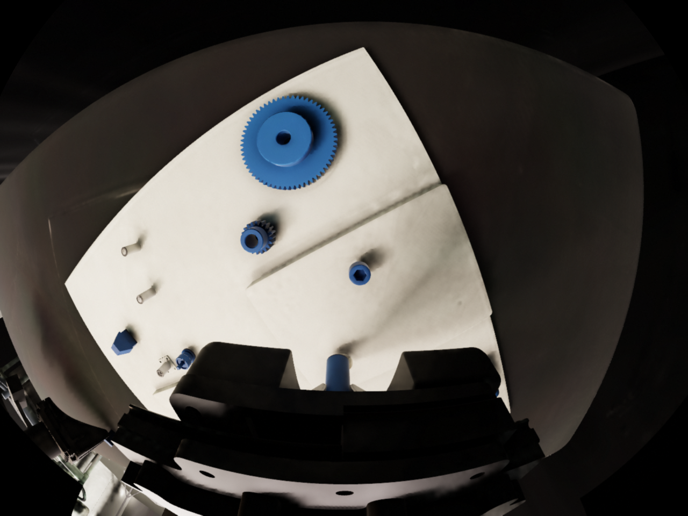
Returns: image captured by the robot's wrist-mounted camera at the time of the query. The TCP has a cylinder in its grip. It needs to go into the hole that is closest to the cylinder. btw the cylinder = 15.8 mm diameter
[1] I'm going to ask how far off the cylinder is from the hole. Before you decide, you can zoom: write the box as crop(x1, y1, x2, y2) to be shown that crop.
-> crop(300, 300, 400, 400)
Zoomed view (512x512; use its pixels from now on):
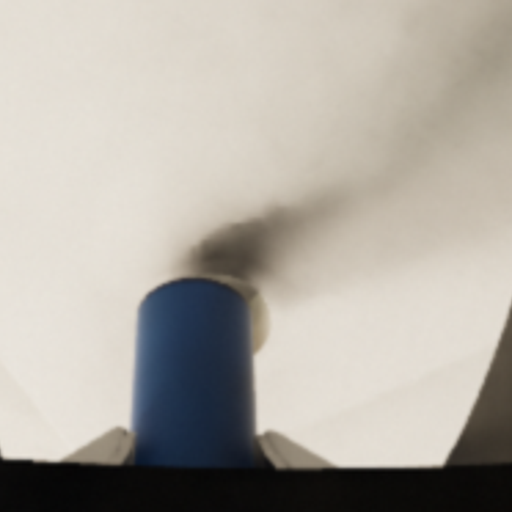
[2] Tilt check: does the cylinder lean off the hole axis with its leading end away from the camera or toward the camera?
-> Toward
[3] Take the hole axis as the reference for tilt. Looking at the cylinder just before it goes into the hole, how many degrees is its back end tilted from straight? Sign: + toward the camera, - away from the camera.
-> -7°
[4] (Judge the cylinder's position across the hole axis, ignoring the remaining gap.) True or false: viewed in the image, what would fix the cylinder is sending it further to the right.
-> True
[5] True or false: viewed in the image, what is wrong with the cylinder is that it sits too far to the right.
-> False
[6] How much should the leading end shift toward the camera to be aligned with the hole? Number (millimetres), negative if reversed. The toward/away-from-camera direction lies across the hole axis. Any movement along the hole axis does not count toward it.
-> -6.4
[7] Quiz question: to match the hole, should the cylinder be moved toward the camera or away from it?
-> Away from it
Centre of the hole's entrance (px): (211, 323)
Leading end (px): (194, 317)
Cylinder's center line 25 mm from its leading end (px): (193, 452)
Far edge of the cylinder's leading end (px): (195, 357)
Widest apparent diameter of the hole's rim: 120 px
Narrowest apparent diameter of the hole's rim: 93 px
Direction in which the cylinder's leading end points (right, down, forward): [-0.01, -0.35, 0.94]
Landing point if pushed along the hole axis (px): (194, 287)
